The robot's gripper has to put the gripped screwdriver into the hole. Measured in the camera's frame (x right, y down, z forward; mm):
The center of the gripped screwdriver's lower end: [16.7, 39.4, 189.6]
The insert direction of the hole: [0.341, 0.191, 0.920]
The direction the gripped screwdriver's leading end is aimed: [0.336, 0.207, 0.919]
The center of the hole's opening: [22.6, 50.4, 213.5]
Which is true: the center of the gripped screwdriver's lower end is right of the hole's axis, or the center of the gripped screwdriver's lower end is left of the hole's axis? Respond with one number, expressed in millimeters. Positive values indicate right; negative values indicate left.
3.2
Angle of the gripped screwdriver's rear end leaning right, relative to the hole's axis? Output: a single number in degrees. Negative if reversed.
0.3
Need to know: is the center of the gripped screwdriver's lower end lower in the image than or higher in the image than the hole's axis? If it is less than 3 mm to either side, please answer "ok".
higher
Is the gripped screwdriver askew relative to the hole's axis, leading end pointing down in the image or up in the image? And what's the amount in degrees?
down, 0.9 degrees
